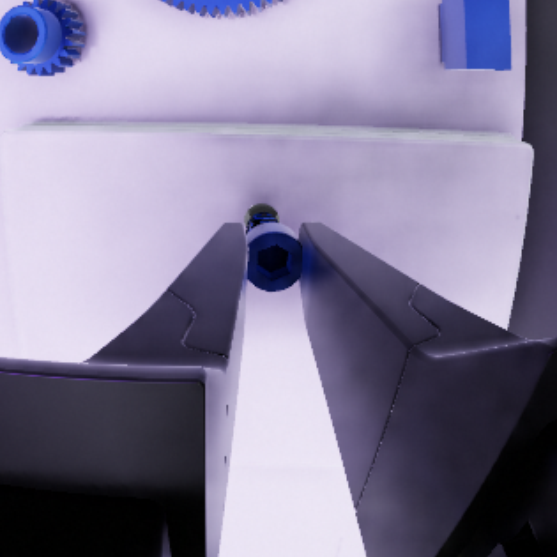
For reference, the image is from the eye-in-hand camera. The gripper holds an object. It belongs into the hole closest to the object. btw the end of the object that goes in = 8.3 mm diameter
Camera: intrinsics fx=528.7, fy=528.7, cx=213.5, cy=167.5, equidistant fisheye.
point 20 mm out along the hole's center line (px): (259, 244)
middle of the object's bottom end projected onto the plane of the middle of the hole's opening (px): (263, 221)

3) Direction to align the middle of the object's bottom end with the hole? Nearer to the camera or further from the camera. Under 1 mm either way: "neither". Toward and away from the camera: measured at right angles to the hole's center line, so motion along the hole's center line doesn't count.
neither
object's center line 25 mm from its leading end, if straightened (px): (259, 261)
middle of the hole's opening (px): (261, 220)
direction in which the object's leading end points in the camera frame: [0.02, -0.14, 0.99]
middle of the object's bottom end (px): (262, 227)
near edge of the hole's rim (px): (263, 203)

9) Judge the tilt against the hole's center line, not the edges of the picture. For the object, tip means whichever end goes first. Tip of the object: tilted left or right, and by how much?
Left by 5.3°

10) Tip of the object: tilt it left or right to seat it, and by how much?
Right by 5.3°
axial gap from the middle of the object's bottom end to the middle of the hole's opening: 0.0058 m
